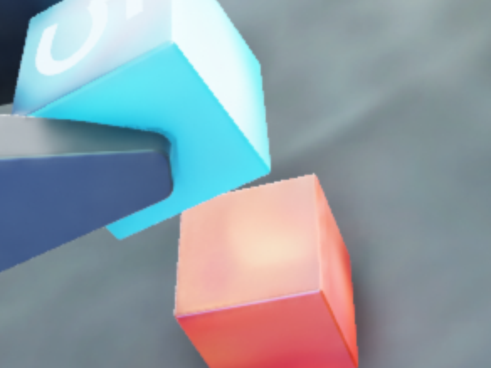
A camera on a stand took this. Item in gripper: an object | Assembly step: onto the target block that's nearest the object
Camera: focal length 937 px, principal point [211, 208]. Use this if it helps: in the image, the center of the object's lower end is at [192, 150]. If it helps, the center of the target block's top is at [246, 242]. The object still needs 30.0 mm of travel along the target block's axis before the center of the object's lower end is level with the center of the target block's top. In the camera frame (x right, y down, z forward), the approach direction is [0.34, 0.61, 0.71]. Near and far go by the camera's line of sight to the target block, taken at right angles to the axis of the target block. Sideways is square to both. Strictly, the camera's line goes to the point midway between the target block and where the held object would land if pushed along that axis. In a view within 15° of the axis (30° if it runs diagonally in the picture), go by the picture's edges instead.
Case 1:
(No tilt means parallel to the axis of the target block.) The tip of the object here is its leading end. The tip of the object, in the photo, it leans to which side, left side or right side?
right
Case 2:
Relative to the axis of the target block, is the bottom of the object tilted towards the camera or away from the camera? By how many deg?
towards, 7°
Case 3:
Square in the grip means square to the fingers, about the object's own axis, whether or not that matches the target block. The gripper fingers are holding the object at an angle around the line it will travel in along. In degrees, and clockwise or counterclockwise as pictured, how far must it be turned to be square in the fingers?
8 degrees, clockwise
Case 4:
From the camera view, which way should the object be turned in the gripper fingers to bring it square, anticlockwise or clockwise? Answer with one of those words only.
clockwise
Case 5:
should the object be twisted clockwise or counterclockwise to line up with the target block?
clockwise
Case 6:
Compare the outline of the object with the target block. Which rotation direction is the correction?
Clockwise
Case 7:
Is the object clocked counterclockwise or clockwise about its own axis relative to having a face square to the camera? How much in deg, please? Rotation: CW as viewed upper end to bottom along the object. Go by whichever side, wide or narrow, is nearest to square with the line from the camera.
clockwise, 24°
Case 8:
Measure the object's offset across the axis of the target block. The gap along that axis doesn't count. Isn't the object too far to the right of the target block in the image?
No
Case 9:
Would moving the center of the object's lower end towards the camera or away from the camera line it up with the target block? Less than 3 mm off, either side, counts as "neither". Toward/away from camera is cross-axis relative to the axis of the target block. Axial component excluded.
neither
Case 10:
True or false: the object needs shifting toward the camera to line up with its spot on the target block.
False
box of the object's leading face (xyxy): [118, 63, 272, 242]
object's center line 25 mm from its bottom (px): [110, 49]
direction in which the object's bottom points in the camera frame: [0.51, 0.61, 0.61]
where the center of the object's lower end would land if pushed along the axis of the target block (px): [245, 249]
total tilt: 11°
